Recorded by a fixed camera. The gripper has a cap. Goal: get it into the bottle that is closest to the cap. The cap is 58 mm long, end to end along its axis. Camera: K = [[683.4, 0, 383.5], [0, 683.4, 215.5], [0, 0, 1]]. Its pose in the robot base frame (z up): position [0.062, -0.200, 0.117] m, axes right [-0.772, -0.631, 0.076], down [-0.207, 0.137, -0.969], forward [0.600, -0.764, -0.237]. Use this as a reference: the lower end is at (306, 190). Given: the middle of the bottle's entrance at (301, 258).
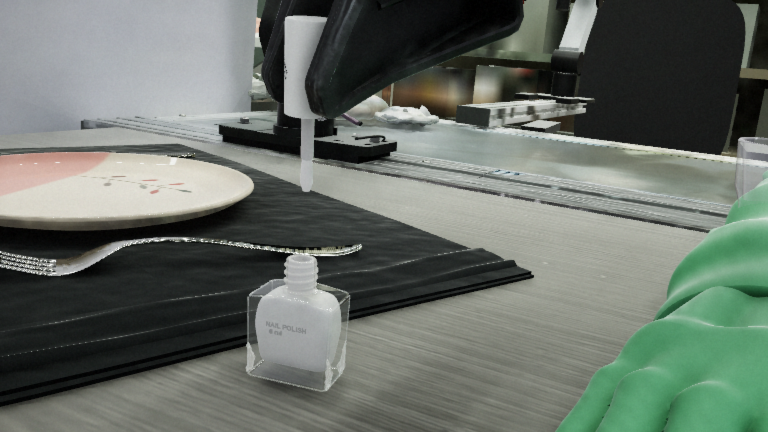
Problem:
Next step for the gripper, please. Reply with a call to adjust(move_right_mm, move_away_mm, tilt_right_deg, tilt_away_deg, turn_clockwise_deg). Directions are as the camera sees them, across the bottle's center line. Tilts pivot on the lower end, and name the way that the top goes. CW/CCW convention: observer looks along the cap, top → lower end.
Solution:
adjust(-0.4, -2.1, 1, 8, 0)

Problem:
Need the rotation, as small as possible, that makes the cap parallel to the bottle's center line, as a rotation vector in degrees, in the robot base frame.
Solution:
[6, 4, 0]

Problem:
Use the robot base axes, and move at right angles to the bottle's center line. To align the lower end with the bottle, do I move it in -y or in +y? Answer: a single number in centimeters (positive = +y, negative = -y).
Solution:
+0.18

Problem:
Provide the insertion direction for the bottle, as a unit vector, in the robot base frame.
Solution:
[0.00, 0.00, -1.00]
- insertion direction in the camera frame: [-0.08, 0.97, 0.24]
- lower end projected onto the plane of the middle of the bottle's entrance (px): (302, 256)
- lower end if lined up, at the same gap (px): (305, 192)
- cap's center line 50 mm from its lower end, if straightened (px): (313, 41)
